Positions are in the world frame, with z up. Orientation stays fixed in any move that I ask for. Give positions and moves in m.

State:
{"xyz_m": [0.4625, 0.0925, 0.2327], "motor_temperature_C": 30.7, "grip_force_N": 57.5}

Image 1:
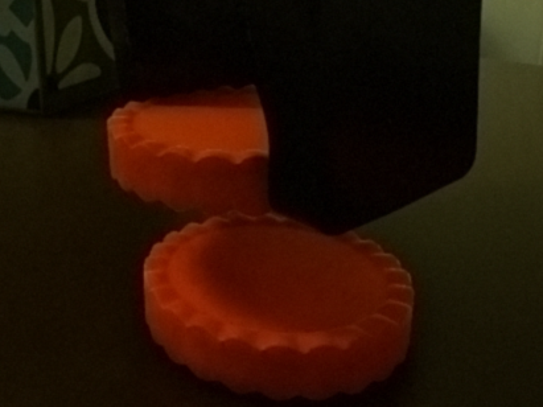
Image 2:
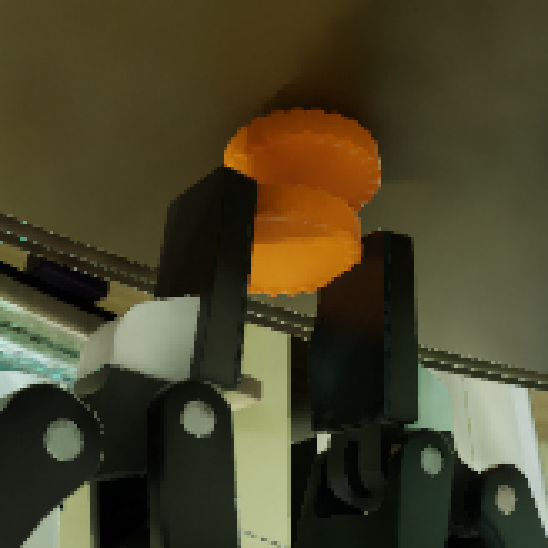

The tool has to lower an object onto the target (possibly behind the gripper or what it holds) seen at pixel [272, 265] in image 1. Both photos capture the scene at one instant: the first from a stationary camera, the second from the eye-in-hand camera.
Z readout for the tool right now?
0.2327
